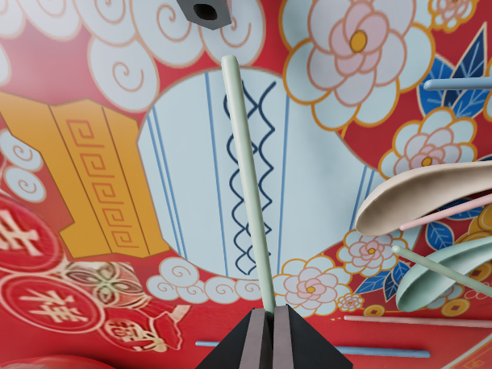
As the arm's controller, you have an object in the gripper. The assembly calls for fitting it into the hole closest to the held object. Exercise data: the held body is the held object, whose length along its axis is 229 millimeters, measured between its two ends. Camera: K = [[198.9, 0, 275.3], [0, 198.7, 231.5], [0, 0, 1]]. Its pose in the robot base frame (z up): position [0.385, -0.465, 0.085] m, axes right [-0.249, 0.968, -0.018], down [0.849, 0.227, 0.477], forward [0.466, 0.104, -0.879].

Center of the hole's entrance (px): (205, 12)
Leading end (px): (229, 57)
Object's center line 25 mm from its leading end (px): (241, 134)
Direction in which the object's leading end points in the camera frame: [-0.14, -0.97, -0.22]
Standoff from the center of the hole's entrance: 12 mm
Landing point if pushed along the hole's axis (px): (228, 15)
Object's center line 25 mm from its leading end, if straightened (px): (231, 136)
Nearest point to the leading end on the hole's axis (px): (207, 55)
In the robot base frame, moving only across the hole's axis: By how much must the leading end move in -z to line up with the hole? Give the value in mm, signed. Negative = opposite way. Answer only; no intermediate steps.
-1
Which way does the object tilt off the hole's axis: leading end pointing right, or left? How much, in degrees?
9 degrees left
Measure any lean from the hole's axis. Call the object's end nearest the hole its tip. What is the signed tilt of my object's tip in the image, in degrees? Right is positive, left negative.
-9°
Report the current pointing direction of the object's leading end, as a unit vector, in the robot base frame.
[-0.89, -0.38, -0.27]
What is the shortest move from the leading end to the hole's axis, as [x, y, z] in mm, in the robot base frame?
[1.4, -7.0, 0.7]
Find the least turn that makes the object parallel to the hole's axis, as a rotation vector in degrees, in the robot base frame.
[1, 5, -10]
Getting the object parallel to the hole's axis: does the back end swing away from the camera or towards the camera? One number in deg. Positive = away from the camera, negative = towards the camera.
7
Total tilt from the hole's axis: 11 degrees
